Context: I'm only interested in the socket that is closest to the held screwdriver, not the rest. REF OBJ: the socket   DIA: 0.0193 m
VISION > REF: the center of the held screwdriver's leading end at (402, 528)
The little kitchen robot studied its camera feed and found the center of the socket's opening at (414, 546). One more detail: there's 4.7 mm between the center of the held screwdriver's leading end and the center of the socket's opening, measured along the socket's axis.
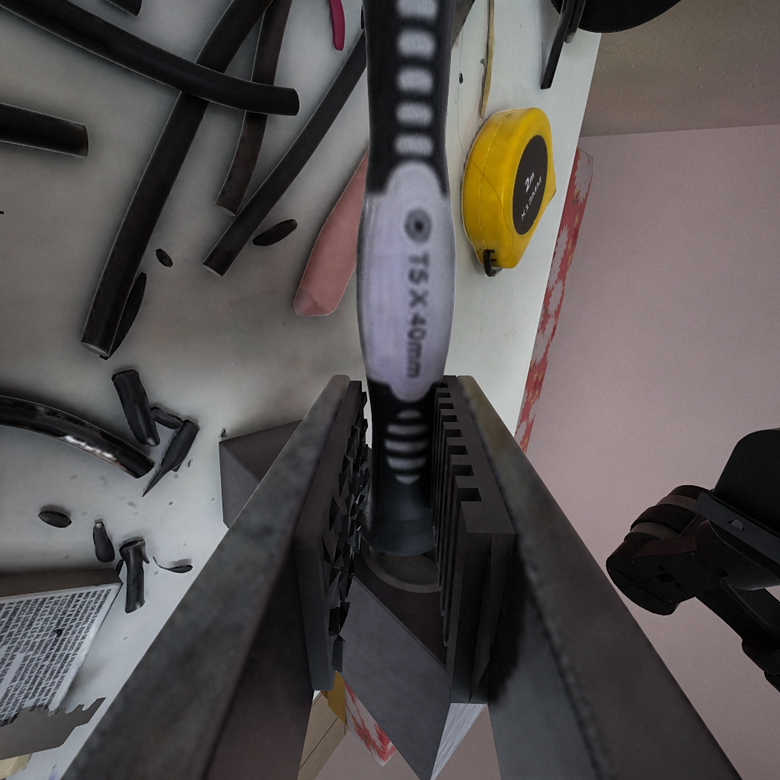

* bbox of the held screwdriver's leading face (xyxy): [358, 500, 446, 562]
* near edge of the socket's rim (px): (409, 583)
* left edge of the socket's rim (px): (369, 536)
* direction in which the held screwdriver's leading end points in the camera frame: [0.00, 0.93, 0.36]
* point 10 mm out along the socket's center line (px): (420, 507)
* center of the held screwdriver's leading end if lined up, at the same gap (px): (417, 528)

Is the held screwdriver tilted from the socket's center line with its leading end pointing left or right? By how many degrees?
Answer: 6 deg right

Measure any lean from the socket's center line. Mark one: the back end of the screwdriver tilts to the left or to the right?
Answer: left

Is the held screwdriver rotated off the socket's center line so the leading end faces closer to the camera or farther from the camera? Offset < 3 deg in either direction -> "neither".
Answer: neither

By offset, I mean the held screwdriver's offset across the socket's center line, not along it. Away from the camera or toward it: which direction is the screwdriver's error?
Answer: Toward the camera.

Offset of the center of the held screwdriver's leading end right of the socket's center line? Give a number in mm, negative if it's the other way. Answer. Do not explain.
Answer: -3
